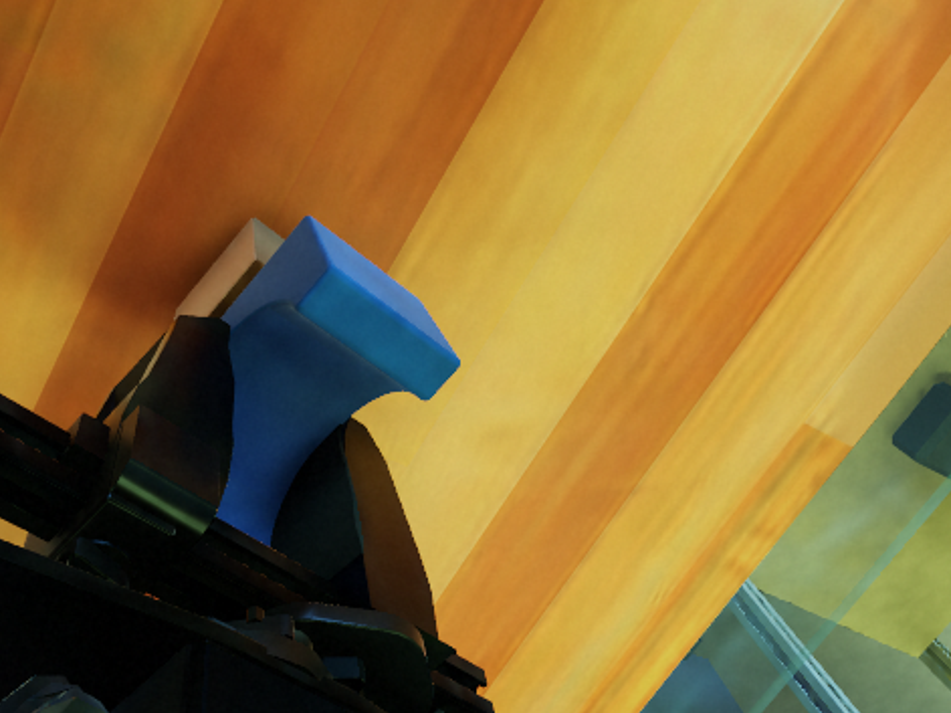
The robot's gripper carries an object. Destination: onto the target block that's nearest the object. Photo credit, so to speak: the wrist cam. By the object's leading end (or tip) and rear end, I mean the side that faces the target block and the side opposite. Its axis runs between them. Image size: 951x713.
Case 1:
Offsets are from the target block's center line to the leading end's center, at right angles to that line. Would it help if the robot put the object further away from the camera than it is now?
No
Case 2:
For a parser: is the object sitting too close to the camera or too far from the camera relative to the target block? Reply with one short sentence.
It is too far from the camera.
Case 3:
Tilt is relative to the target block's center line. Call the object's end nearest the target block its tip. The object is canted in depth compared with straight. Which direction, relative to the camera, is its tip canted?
Toward the camera
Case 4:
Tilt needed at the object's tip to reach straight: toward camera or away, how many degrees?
Away, 2°
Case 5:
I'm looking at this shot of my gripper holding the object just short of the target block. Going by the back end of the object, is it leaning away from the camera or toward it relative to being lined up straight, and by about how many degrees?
Away from the camera, 2°
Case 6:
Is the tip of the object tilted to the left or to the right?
The tip is tilted to the left.
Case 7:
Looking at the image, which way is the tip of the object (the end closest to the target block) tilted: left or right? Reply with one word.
left
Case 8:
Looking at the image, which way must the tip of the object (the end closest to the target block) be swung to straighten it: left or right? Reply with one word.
right
